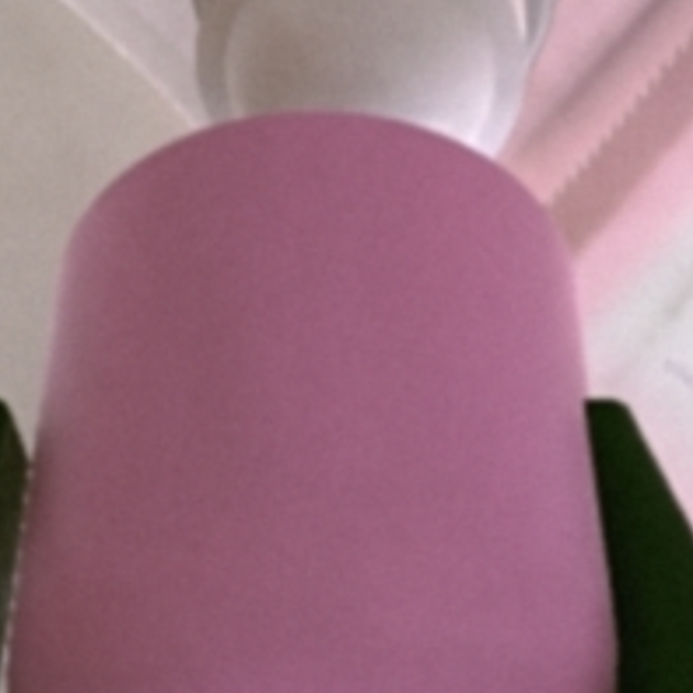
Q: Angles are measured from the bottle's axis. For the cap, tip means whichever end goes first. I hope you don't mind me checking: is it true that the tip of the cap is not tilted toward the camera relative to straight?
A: No
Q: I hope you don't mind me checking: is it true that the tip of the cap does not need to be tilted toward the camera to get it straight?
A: Yes
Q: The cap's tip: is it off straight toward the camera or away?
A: Toward, by 16°.
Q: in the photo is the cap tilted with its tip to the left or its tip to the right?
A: left
